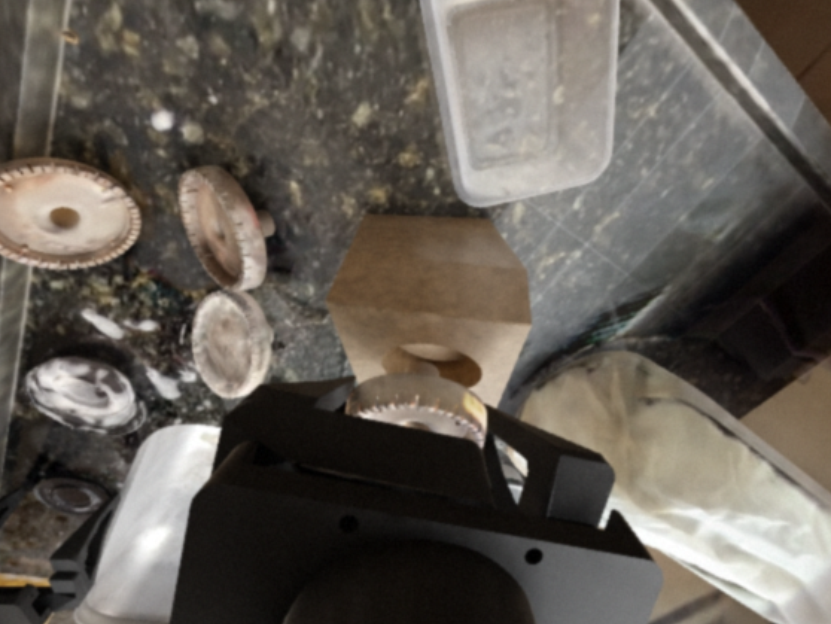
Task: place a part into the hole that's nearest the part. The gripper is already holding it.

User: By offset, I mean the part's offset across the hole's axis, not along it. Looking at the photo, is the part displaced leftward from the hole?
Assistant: Yes

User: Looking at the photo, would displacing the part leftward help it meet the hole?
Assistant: No

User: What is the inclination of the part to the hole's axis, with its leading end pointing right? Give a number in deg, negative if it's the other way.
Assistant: -2

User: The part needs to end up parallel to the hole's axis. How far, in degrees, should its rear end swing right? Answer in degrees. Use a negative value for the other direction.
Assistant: -2

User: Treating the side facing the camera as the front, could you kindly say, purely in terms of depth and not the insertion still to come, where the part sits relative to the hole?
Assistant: In front of it

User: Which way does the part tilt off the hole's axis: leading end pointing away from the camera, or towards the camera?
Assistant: Away

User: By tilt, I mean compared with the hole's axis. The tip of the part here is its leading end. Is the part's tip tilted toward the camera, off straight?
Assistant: No.

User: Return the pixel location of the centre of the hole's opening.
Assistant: (431, 370)

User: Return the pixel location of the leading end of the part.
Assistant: (422, 371)

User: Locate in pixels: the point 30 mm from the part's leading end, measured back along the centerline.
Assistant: (415, 424)

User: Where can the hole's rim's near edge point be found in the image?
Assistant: (435, 345)

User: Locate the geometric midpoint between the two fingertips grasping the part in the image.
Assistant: (417, 401)

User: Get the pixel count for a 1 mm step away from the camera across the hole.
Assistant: 0.7

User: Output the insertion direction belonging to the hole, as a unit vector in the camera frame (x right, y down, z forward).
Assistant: [0.12, -0.73, 0.68]

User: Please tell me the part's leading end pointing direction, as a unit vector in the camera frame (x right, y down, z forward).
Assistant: [0.07, -0.63, 0.77]

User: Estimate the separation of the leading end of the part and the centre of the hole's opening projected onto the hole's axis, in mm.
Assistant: 6 mm

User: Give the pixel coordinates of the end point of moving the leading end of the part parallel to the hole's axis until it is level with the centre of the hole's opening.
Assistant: (423, 361)
